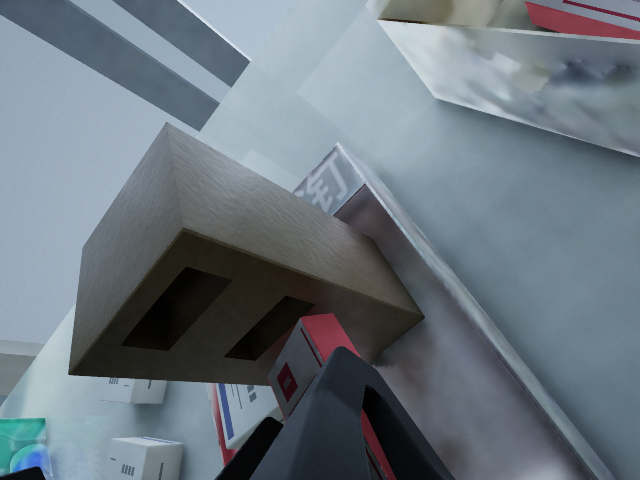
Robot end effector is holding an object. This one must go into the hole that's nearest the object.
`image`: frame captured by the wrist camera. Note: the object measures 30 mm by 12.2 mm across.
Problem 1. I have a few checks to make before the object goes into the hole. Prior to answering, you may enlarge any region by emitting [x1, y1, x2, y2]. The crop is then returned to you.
[190, 220, 400, 430]
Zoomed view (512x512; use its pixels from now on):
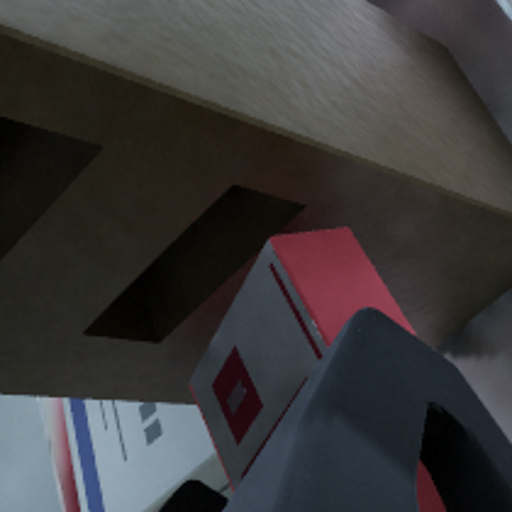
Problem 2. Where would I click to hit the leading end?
(264, 307)
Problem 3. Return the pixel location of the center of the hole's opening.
(192, 270)
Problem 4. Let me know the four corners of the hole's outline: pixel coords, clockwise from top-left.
(79, 334), (232, 183), (307, 205), (159, 343)
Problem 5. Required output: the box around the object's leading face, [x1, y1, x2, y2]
[187, 225, 348, 383]
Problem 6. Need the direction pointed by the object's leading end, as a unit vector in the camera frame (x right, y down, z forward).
[-0.45, -0.63, 0.63]
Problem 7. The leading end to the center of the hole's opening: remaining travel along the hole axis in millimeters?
4.2 mm
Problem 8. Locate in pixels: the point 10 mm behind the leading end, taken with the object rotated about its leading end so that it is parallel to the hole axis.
(290, 376)
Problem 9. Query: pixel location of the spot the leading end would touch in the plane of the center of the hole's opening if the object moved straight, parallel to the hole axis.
(255, 279)
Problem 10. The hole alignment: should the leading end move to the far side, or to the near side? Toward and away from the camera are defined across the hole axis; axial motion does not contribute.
Near side
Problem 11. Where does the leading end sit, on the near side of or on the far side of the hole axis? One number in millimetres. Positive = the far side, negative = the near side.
+7.9
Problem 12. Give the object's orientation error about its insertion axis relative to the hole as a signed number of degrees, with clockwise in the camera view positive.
-18°
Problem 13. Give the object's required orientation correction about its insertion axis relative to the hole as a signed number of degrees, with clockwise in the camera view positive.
18°
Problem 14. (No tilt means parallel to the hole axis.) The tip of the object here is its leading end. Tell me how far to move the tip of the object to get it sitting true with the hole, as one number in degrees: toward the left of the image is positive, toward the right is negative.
-6°
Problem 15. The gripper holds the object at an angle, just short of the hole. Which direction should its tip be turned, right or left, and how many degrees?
Right, 6 degrees
